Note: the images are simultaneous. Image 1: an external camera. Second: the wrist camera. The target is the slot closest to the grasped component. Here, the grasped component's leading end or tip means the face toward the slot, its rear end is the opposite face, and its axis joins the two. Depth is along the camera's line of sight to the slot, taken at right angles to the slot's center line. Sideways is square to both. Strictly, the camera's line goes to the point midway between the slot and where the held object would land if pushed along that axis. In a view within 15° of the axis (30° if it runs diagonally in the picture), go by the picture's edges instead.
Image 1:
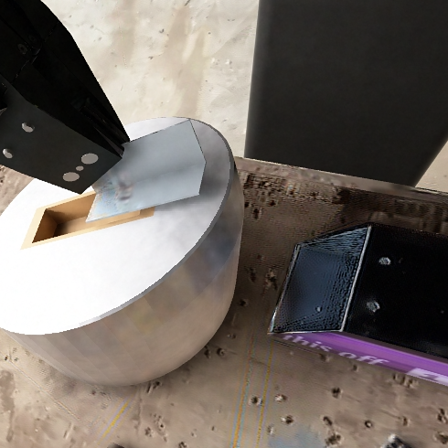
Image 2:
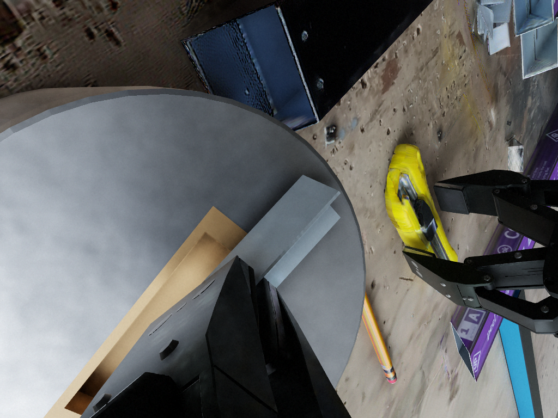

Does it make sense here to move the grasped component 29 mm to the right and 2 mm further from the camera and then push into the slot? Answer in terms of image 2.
No. That move goes the wrong way. Tilt the grasped component's rear end 2 deg to the right, pivoting on its leading end. Twist it 4 deg anticlockwise, as seen from its rear end. Move the grasped component 29 mm to the left and 2 mm further from the camera. Then push it straight in.

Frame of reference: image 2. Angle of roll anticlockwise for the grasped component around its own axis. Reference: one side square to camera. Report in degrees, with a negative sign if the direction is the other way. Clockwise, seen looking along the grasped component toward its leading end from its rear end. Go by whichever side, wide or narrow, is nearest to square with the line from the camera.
1
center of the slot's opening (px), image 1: [87, 211]
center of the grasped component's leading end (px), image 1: [143, 194]
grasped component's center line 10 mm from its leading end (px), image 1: [131, 173]
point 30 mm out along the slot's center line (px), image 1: [47, 151]
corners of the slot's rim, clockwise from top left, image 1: [45, 208], [147, 176], [139, 214], [31, 243]
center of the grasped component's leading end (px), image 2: [260, 263]
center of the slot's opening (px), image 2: [171, 337]
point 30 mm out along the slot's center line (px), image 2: [212, 410]
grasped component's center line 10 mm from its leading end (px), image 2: [276, 278]
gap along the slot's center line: 4 mm
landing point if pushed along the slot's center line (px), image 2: [254, 258]
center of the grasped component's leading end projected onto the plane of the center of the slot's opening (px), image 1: [146, 201]

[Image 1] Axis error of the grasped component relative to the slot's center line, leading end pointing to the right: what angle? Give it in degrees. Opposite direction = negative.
1
